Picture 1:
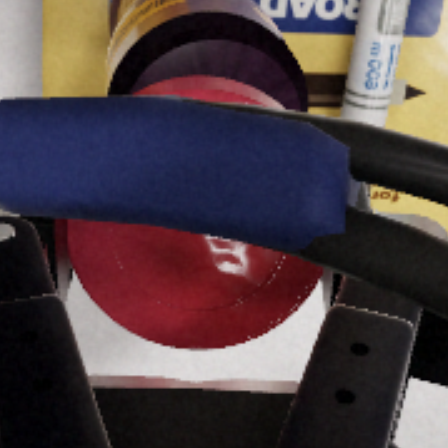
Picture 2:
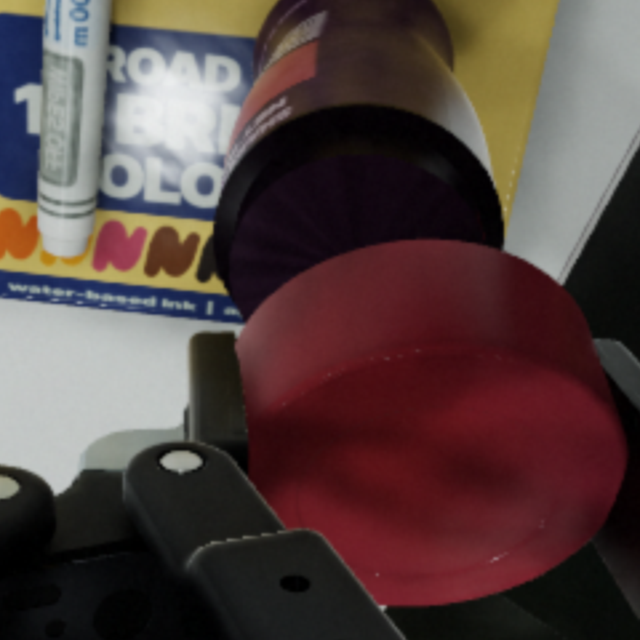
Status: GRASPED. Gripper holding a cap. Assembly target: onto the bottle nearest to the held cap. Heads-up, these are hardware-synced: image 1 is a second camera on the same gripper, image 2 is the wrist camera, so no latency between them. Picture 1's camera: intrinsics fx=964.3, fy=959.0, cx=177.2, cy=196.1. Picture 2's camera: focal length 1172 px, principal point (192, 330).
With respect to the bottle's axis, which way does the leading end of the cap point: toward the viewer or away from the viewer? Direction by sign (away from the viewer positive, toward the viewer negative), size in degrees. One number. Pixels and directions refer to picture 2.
-11
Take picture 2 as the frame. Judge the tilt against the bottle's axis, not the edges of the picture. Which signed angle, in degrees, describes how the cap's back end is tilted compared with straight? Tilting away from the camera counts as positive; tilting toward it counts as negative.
+11°
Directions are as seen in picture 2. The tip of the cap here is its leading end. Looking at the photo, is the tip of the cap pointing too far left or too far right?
It's pointing too far left.
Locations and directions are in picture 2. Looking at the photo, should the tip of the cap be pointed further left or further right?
It should be pointed further right.
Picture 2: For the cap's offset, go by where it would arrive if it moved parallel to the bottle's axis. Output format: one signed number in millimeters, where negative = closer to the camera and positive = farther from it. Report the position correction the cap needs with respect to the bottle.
1.6
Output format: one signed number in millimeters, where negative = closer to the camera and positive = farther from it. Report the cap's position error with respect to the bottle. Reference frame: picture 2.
-1.6
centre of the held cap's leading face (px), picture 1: (199, 199)
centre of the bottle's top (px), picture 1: (212, 128)
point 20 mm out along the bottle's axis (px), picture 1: (221, 159)
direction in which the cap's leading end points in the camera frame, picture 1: [0.02, -0.23, 0.97]
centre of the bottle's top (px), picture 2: (356, 273)
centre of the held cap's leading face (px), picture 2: (406, 381)
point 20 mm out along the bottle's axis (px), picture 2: (358, 337)
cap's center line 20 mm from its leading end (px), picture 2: (425, 493)
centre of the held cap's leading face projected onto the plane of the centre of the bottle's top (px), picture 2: (396, 262)
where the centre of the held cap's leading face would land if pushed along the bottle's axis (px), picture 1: (185, 138)
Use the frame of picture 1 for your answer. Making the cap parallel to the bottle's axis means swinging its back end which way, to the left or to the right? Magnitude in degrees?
right, 3°
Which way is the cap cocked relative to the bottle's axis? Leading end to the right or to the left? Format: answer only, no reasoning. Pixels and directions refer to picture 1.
right
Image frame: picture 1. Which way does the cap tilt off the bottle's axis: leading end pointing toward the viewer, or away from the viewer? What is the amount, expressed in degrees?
away, 11°
